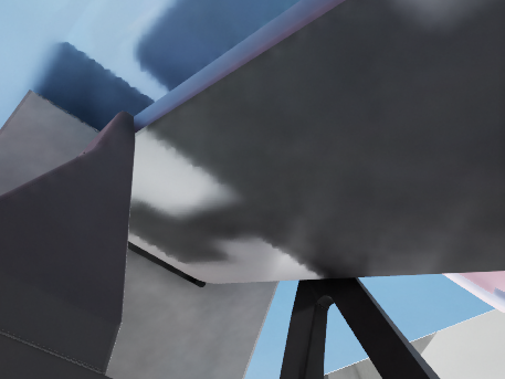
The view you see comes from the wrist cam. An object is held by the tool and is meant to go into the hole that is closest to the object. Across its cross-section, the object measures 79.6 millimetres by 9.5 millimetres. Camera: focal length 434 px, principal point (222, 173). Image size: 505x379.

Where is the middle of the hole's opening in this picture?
(130, 234)

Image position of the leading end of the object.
(135, 233)

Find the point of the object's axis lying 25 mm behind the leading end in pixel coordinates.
(167, 225)

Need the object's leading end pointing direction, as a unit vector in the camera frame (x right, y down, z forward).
[-0.61, 0.22, 0.76]

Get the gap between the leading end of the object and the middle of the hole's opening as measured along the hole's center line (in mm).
6

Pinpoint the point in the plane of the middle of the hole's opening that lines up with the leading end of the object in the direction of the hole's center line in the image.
(131, 234)

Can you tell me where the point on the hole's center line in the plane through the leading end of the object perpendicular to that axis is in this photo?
(135, 233)

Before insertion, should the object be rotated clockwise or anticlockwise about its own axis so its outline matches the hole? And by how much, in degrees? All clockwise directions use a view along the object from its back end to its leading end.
0.7 degrees clockwise

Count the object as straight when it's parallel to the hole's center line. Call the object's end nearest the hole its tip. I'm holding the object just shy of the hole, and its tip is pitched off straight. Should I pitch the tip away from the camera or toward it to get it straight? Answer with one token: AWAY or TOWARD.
AWAY

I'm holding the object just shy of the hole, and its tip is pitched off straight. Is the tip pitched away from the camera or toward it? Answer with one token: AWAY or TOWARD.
TOWARD

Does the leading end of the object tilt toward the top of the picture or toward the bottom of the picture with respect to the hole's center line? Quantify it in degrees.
1.2 degrees down
